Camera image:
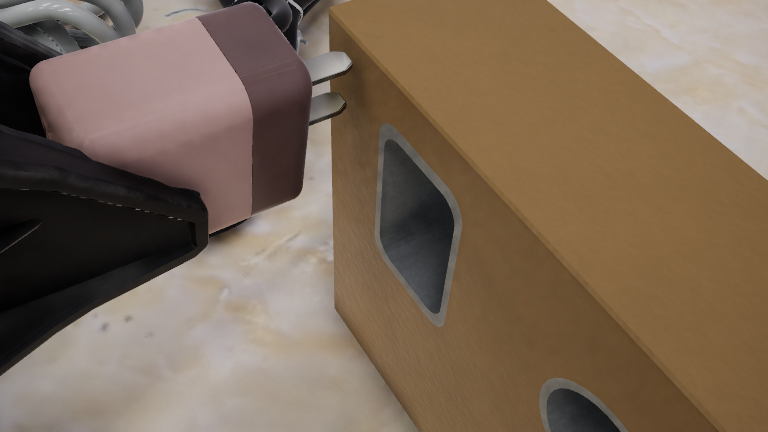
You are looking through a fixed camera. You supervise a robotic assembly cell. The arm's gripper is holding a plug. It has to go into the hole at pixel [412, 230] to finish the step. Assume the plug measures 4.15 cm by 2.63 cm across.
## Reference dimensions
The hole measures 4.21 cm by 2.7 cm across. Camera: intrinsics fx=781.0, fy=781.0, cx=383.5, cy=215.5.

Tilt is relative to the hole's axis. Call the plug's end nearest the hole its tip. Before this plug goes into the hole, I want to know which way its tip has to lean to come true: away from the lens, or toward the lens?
Toward the lens
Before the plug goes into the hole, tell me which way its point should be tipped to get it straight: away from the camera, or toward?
Toward
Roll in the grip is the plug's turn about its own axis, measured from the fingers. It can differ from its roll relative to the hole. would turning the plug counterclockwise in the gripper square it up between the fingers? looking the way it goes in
yes
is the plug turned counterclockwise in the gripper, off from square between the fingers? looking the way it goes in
no
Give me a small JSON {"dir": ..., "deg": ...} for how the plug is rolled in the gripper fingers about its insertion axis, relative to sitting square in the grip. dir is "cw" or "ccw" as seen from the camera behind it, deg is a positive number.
{"dir": "cw", "deg": 5}
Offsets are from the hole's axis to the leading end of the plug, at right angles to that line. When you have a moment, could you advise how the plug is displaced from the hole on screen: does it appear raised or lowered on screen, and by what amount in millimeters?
Raised, 37.0 mm
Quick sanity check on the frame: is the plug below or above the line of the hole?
Above
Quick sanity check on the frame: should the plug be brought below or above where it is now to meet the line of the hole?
Below
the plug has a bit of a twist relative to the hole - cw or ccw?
cw
